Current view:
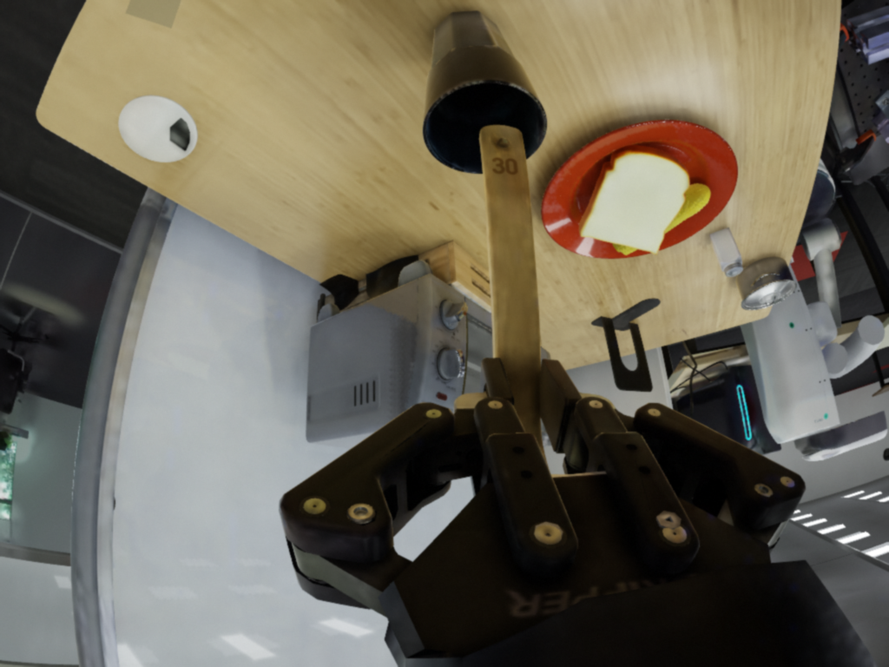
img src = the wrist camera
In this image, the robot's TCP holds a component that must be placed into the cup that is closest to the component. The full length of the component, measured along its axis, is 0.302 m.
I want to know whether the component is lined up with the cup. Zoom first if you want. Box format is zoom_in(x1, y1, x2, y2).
zoom_in(360, 20, 600, 260)
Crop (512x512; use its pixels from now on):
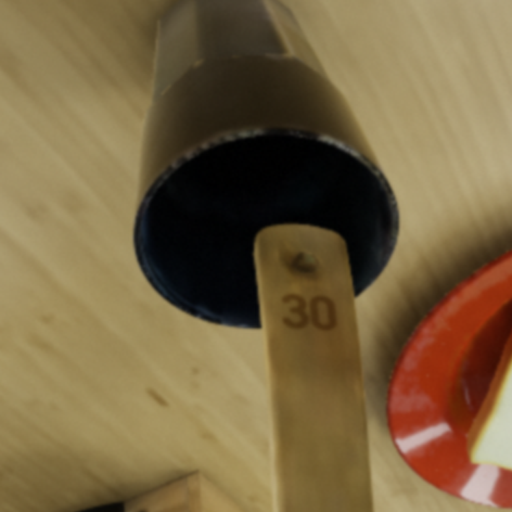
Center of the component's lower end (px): (296, 233)
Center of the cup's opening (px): (268, 238)
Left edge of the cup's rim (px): (144, 263)
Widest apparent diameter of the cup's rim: 254 px
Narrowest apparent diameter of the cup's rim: 188 px
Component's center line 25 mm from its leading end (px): (303, 298)
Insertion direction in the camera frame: [-0.05, -0.92, 0.40]
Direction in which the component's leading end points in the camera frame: [0.01, -0.94, 0.33]
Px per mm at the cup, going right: 3.5
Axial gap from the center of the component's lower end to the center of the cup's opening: 11 mm
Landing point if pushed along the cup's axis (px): (291, 208)
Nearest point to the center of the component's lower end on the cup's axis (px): (272, 263)
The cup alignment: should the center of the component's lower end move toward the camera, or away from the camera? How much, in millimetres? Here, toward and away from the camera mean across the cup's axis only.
10 mm away
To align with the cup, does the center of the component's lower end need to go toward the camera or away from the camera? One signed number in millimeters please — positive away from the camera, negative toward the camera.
+10
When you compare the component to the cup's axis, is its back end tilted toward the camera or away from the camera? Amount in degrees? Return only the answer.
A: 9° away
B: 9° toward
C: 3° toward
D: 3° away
D
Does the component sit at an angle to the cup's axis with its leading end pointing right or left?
Right
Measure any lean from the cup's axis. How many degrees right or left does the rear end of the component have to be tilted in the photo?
4° right.
